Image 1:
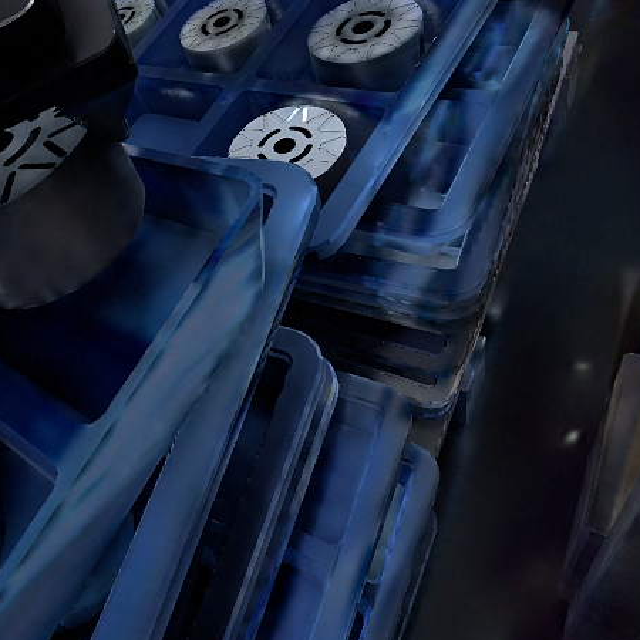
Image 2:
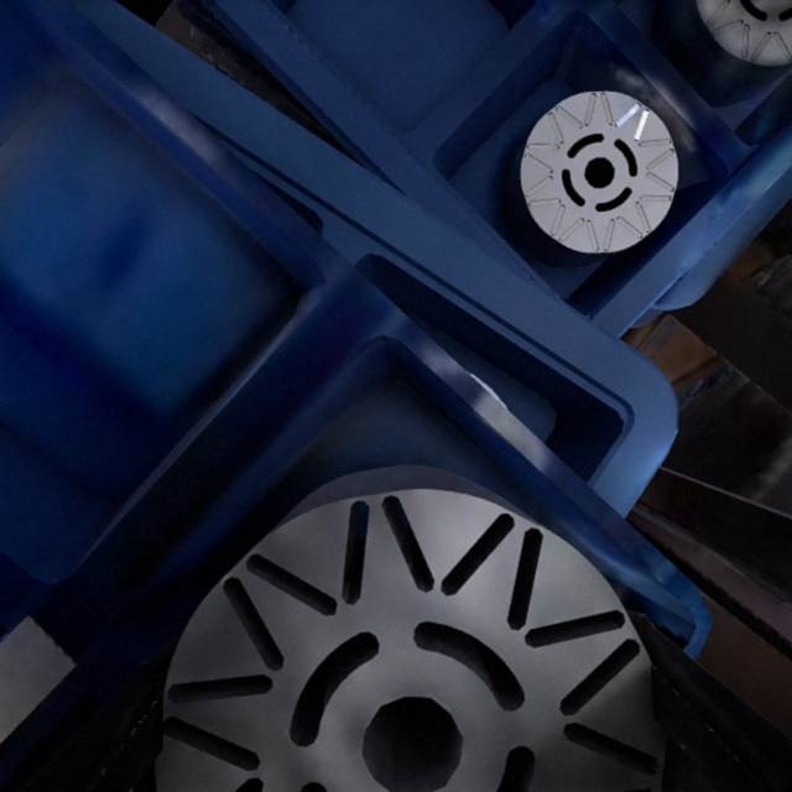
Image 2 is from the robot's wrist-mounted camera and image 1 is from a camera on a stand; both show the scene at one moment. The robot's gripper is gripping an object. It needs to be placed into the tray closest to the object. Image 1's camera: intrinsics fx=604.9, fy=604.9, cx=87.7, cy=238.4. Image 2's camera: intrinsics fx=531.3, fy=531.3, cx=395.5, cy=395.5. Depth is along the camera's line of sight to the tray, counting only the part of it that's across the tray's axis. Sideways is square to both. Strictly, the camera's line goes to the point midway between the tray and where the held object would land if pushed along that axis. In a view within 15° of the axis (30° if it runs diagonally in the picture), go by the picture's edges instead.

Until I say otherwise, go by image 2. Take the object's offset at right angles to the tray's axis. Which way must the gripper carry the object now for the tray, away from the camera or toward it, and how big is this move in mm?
Away from the camera, 4.3 mm.
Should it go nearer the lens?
No
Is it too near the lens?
Yes
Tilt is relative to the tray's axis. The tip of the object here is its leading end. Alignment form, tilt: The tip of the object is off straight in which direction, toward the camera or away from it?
The tip is off straight by 6° away from the camera.
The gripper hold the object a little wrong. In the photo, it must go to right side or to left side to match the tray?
Right side
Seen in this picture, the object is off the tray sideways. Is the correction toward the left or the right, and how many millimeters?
Toward the right, 0.7 mm
